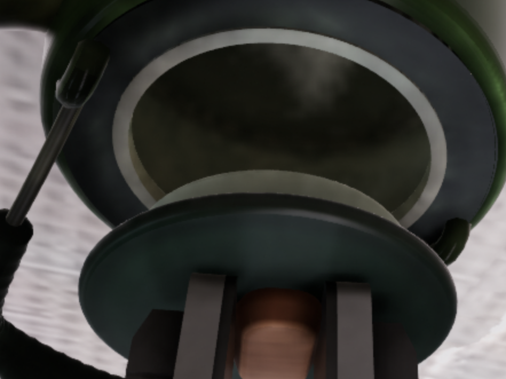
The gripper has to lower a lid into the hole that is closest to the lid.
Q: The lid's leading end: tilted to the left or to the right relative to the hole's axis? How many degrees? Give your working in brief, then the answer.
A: Leading end at (274, 253)
20 mm back along its center line: (267, 356)
If it were straight, that would be at (263, 353)
The difference has a component of 4.2 px to the right
At about 6.3 px/mm, that's 4.2 / 6.3 = 0.7 mm
Its back end leans asin(0.7 / 20) = 2° that way, so its leading end points to the left
=> 2° left
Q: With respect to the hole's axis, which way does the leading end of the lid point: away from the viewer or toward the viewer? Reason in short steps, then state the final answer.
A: Leading end at (274, 253)
20 mm back along its center line: (267, 356)
If it were straight, that would be at (263, 353)
The difference has a component of 3.4 px away from the viewer
At about 3.23 px/mm, that's 3.4 / 3.23 = 1.1 mm
Its back end leans asin(1.1 / 20) = 3° that way, so its leading end points toward the viewer
=> toward
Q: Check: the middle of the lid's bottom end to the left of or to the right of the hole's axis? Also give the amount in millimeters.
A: 0.7 mm right
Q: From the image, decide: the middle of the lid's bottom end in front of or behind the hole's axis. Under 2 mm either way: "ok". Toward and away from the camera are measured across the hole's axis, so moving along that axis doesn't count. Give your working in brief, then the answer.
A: Leading end at (274, 253), hole at (280, 163)
Gap along the axis ≈ 15.1 mm
Pushed straight in, it lands at (281, 188)
Its miss has a component of 24.5 px away from the viewer
Scale that way ≈ 3.69 px/mm
Offset = 24.5 / 3.69 = 6.6 mm
=> behind
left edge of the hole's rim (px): (126, 146)
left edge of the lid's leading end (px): (136, 242)
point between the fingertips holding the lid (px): (275, 349)
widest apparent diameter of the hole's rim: 306 px
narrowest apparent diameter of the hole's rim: 208 px
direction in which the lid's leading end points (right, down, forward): [0.00, -0.80, 0.60]
